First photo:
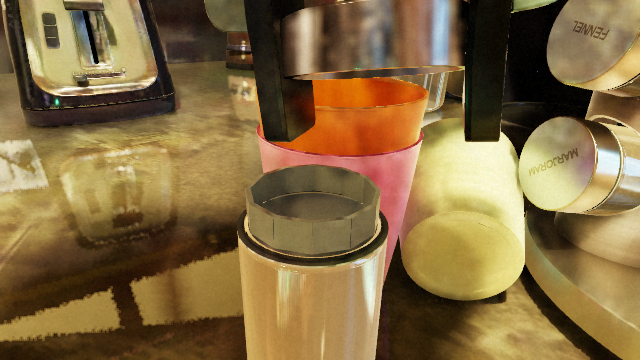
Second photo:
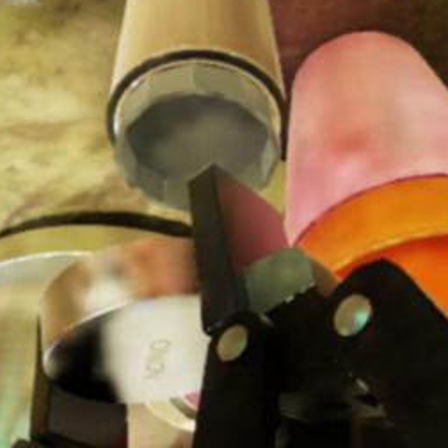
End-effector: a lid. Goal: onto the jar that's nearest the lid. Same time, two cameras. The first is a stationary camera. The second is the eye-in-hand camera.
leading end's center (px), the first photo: (374, 74)
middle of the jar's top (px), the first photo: (313, 188)
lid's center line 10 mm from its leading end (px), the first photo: (373, 29)
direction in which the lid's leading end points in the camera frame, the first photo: [0.05, 0.98, 0.21]
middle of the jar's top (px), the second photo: (197, 156)
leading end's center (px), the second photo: (146, 304)
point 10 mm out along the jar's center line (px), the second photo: (196, 188)
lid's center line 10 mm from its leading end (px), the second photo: (154, 347)
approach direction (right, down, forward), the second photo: [0.06, -0.76, 0.64]
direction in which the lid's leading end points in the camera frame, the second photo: [-0.16, -0.77, 0.62]
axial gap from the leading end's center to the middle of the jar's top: 32.0 mm
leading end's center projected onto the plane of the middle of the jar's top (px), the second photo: (155, 190)
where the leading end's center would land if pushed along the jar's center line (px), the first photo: (366, 195)

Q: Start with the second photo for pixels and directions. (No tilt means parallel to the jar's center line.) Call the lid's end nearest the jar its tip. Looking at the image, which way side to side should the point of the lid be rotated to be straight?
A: Right

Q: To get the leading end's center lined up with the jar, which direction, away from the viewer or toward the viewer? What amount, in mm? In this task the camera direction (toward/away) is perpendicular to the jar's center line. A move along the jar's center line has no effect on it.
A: toward, 11.5 mm

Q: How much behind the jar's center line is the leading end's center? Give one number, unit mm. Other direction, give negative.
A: 11.5

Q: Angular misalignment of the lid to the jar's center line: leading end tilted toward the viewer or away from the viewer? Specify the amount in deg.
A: toward, 2°

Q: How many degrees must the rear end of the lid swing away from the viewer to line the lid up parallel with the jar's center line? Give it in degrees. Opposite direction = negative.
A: -2
